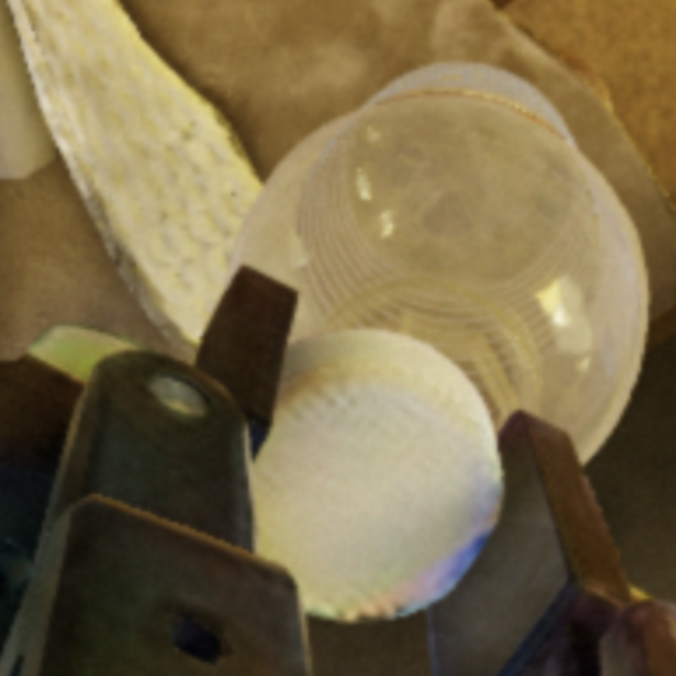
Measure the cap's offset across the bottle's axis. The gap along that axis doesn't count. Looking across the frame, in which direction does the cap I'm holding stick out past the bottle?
To the left.
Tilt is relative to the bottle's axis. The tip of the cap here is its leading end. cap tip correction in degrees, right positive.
7
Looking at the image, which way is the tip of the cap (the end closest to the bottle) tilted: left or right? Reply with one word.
left
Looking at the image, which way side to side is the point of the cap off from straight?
Left
